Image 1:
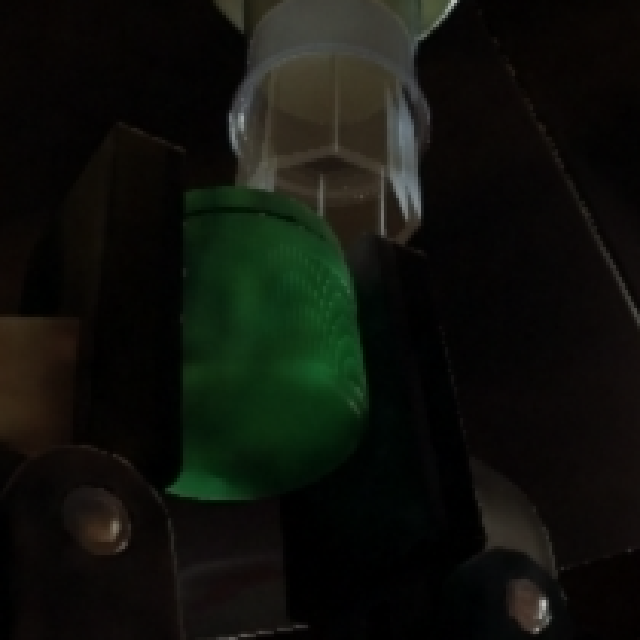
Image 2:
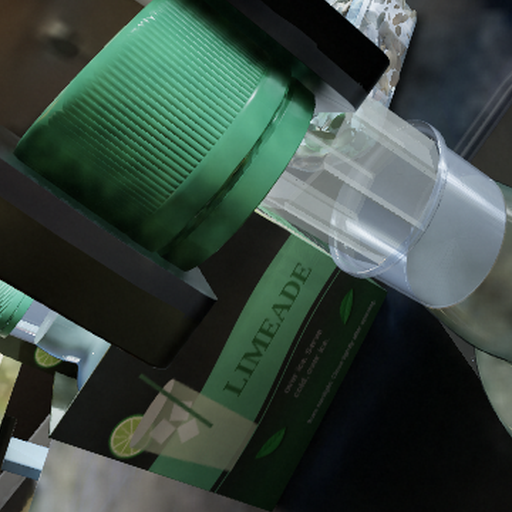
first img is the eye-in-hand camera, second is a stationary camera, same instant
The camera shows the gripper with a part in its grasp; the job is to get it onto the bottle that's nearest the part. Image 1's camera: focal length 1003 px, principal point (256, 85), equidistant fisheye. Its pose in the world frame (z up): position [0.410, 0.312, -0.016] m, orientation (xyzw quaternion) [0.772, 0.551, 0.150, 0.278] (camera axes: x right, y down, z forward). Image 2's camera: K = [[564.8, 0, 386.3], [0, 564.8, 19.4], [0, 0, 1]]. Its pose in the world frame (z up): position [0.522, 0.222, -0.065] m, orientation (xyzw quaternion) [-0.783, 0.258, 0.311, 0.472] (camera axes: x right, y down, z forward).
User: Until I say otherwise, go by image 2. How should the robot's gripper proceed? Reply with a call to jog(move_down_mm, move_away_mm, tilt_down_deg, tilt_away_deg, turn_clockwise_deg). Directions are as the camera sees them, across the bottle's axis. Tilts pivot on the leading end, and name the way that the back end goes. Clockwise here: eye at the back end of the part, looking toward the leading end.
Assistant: jog(-7.3, 7.6, 6, -5, 0)
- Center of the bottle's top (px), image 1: (326, 217)
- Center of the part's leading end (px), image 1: (226, 272)
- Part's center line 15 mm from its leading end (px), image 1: (231, 385)
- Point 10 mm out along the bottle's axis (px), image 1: (324, 285)
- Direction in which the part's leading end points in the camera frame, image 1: [-0.06, -0.59, 0.81]
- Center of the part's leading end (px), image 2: (246, 174)
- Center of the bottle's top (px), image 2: (305, 142)
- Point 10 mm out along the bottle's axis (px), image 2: (246, 104)
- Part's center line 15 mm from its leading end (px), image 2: (143, 97)
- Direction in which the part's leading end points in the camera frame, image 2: [0.71, 0.65, 0.25]
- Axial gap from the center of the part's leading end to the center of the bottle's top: 7.3 mm
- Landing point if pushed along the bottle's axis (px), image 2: (294, 203)
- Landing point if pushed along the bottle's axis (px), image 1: (232, 224)

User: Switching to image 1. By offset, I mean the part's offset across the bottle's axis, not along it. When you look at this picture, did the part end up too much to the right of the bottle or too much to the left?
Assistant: left

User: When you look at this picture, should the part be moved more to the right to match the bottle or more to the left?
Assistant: right
